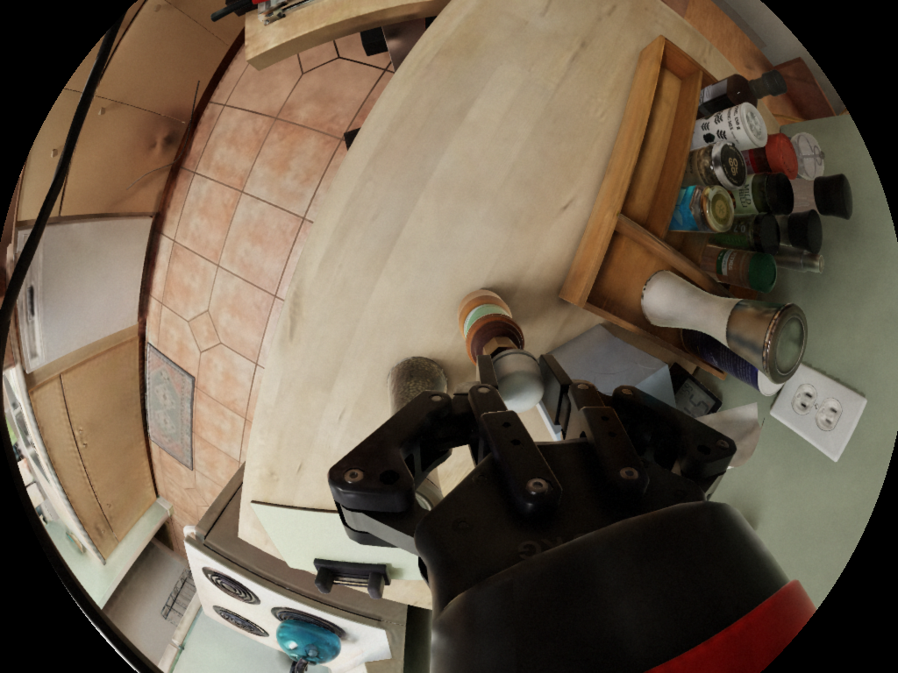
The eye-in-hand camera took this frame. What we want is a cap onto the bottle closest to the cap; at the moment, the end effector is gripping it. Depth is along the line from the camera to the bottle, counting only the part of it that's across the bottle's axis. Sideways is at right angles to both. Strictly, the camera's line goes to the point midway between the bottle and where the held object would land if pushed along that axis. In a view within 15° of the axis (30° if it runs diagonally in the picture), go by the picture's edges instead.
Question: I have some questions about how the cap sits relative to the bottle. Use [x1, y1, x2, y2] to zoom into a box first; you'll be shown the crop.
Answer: [450, 290, 560, 400]
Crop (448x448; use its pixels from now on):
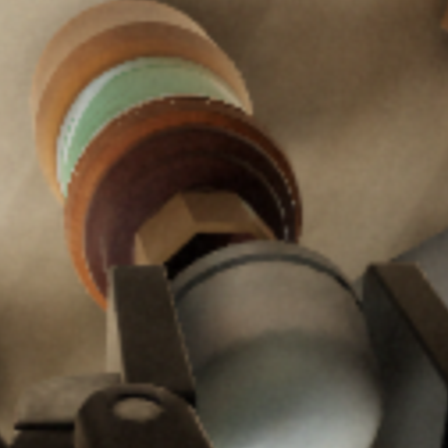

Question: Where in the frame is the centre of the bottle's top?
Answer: (220, 293)

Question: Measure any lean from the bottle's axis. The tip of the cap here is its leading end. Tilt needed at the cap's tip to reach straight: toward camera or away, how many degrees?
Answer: Away, 9.7°

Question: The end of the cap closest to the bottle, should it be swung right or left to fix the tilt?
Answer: It should be swung left.

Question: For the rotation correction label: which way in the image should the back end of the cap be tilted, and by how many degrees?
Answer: Right, 6.5°

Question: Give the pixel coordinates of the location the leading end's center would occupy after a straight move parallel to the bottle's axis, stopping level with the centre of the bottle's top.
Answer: (219, 268)

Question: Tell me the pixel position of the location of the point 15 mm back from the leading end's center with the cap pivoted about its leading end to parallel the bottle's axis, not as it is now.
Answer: (278, 382)

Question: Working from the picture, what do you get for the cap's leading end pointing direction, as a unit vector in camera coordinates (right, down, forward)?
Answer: [0.01, -0.47, 0.88]

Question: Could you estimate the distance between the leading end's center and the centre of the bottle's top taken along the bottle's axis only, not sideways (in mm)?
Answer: 27 mm

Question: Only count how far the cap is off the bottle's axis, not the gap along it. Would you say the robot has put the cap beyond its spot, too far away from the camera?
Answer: No

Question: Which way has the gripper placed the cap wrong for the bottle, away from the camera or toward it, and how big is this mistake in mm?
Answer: Toward the camera, 4 mm.

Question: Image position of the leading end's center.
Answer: (254, 335)
